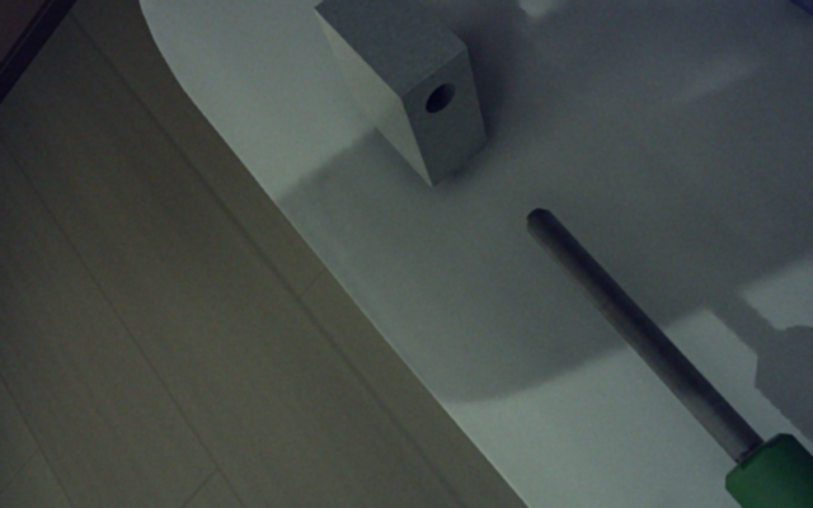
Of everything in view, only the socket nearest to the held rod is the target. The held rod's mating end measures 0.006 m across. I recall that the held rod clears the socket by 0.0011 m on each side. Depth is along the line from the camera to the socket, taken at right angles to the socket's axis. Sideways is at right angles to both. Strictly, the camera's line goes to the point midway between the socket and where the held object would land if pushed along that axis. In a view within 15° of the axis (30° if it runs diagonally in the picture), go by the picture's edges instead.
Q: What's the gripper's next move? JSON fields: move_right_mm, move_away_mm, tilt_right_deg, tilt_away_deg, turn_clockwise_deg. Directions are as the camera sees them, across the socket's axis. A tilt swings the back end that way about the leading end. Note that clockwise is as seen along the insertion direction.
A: {"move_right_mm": 3.2, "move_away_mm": -0.3, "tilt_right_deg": 2, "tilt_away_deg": 3, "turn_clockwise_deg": 0}
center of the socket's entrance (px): (440, 98)
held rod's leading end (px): (532, 214)
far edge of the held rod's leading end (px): (536, 218)
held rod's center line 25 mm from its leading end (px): (614, 304)
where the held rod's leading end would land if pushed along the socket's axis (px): (430, 109)
